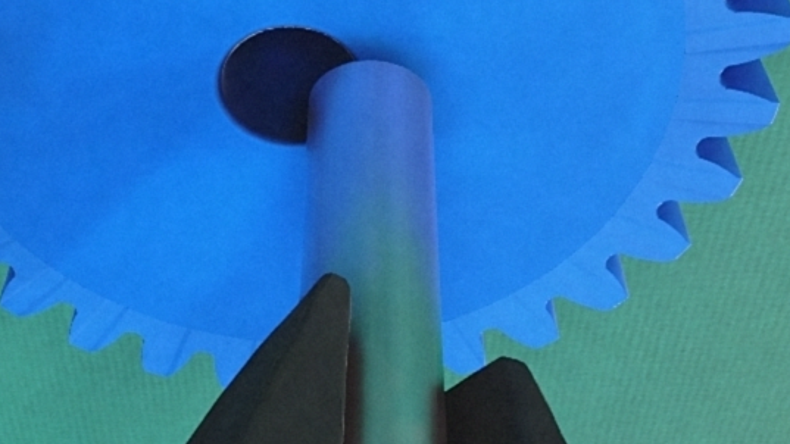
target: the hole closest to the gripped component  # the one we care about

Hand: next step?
Tilt the gripped component's tail end 9 degrees toward the viewer, pivoting on its leading end. Shift the gripped component 8 mm to the left. Then guide it straight in.
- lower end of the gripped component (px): (369, 100)
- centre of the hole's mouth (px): (290, 88)
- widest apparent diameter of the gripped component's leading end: 122 px
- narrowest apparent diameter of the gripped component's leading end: 83 px
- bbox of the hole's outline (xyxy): [222, 30, 360, 141]
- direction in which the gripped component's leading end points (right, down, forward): [0.05, -0.76, 0.65]
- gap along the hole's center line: 2 mm
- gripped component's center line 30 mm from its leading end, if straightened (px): (374, 329)
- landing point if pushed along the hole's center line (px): (369, 89)
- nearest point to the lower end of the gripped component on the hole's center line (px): (290, 99)
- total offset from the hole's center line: 8 mm
